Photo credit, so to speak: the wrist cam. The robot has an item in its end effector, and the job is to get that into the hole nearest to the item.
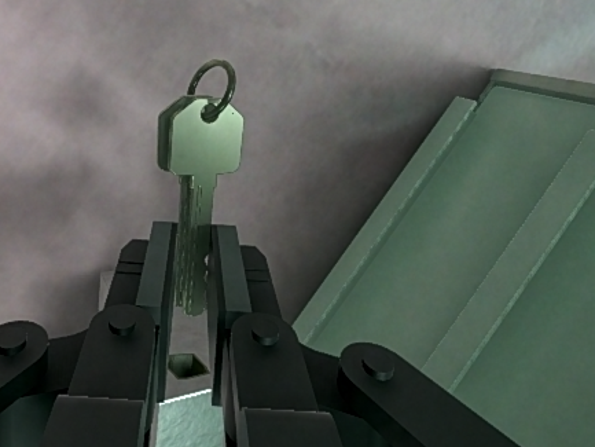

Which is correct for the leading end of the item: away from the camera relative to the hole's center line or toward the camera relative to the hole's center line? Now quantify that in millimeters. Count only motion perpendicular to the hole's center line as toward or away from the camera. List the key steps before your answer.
Leading end at [187, 310], hole at [184, 365]
Gap along the axis ≈ 20.0 mm
Pushed straight in, it lands at [181, 376]
Its miss has a component of 12.0 px toward the camera
Scale that way ≈ 2.57 px/mm
Offset = 12.0 / 2.57 = 4.7 mm
Final answer: Toward, 4.7 mm
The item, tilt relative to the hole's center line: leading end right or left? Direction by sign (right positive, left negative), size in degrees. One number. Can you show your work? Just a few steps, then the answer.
Leading end at [187, 310]
50 mm back along its center line: [199, 134]
If it were straight, that would be at [204, 134]
The difference has a component of 4.4 px left
At about 3.79 px/mm, that's 4.4 / 3.79 = 1.2 mm
Its tail end leans asin(1.2 / 50) = 1° that way, so its leading end points right
Final answer: 1
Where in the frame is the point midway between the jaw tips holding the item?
[192, 270]
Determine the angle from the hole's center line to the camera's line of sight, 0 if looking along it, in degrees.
52°
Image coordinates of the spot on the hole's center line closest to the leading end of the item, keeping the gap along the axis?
[190, 301]
